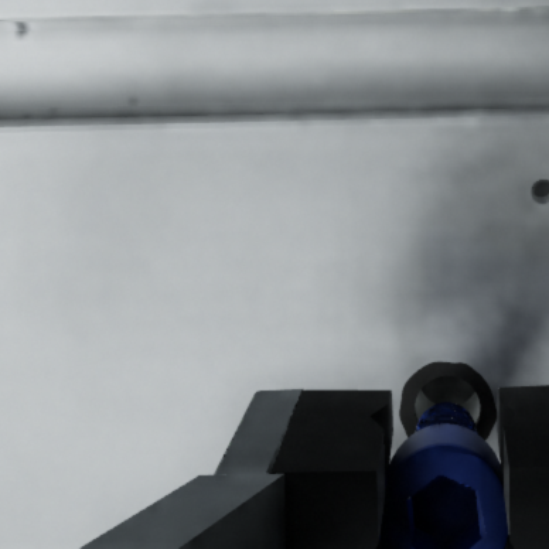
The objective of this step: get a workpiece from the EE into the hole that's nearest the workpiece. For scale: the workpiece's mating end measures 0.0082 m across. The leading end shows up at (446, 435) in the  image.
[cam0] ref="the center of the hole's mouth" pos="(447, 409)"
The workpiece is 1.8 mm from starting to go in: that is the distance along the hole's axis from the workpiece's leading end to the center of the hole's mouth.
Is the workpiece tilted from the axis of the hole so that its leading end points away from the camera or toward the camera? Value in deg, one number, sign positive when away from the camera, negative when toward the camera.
13.3
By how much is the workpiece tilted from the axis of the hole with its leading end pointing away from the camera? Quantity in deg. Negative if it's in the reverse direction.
13.3
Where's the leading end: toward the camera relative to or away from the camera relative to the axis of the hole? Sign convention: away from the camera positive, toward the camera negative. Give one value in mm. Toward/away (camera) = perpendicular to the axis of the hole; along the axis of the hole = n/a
2.5
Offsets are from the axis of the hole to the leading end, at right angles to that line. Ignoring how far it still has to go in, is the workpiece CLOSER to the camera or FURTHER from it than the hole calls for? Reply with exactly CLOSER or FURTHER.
FURTHER
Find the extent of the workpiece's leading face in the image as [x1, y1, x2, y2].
[415, 401, 477, 470]
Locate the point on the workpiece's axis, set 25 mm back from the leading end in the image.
(444, 506)
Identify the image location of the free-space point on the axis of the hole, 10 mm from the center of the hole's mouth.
(446, 450)
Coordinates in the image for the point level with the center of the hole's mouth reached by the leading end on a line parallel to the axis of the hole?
(446, 428)
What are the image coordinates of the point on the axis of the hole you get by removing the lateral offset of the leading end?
(447, 416)
